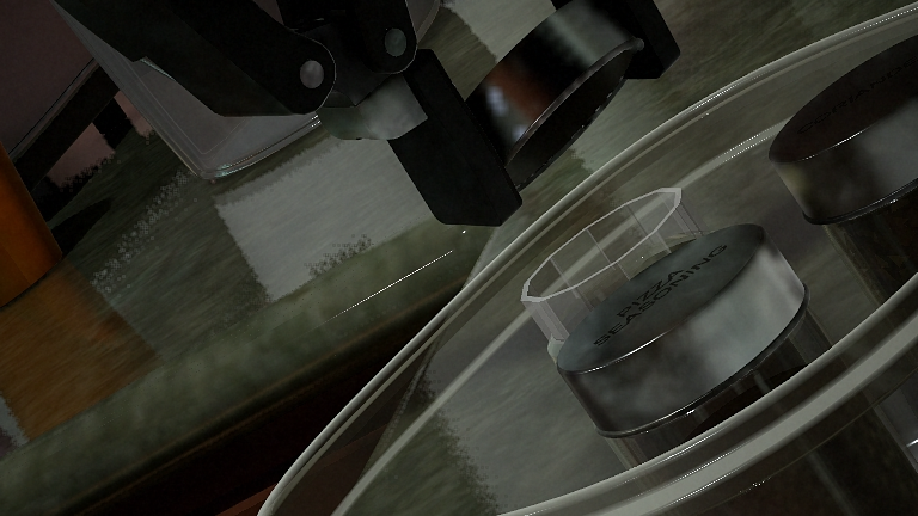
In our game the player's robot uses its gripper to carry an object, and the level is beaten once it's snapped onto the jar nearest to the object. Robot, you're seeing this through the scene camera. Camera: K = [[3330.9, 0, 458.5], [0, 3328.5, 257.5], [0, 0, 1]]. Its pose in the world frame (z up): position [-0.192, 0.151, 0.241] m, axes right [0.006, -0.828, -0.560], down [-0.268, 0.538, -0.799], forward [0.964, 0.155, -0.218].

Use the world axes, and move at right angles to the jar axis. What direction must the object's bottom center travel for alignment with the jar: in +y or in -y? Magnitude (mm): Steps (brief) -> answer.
Move right ≈ -7.0 mm, along [0.12, -0.99, 0.00]
Move away from the camera ≈ -3.0 mm, along [0.99, 0.12, 0.00]
y: -7.0 × -0.99 + -3.0 × 0.12 = 6.6 mm
Answer: +y, 6.6 mm
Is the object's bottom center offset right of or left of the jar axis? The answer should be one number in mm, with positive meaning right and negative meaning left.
+7.0
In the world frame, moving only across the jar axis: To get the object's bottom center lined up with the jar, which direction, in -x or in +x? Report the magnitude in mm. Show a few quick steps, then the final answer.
Move right ≈ -7.0 mm, along [0.12, -0.99, 0.00]
Move away from the camera ≈ -3.0 mm, along [0.99, 0.12, 0.00]
x: -7.0 × 0.12 + -3.0 × 0.99 = -3.8 mm
Answer: -x, 3.8 mm
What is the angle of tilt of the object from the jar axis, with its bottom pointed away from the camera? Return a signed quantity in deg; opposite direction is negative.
-21
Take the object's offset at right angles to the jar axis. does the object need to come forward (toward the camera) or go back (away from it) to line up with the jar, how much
forward, 3.0 mm
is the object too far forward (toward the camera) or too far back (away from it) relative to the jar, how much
too far back, 3.0 mm
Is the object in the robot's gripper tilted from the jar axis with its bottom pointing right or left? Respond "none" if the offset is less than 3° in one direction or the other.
Right
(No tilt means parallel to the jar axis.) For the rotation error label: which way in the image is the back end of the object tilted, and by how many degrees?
Left, 12°
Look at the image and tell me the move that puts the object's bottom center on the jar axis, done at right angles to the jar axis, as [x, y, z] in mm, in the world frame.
[-3.8, 6.6, 0.0]
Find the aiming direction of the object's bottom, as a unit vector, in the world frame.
[-0.33, -0.24, -0.91]
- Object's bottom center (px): (564, 126)
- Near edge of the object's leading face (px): (547, 116)
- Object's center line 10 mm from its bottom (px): (527, 91)
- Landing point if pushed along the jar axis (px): (628, 220)
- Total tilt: 24°
